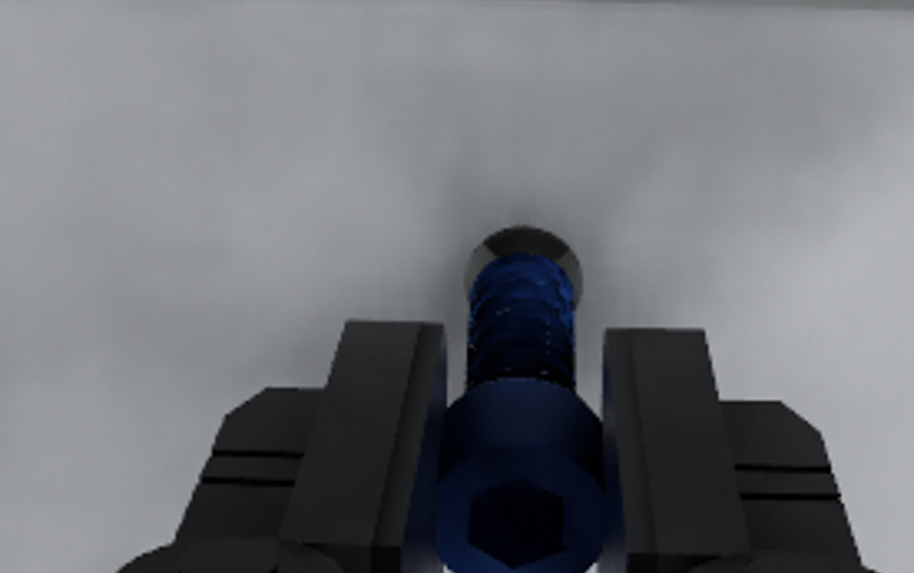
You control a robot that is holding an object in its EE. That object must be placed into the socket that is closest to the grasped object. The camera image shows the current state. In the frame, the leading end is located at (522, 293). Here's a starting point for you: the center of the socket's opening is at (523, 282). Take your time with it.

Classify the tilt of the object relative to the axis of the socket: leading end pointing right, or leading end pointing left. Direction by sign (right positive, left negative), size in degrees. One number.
-2

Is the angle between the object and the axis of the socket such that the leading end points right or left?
left

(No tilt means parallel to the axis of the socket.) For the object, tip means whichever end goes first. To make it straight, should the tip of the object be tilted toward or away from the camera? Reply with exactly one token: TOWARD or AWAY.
AWAY
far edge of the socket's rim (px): (519, 336)
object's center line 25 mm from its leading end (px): (518, 496)
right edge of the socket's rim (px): (581, 287)
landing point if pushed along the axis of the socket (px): (522, 283)
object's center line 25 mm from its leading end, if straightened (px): (510, 443)
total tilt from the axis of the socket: 9 degrees
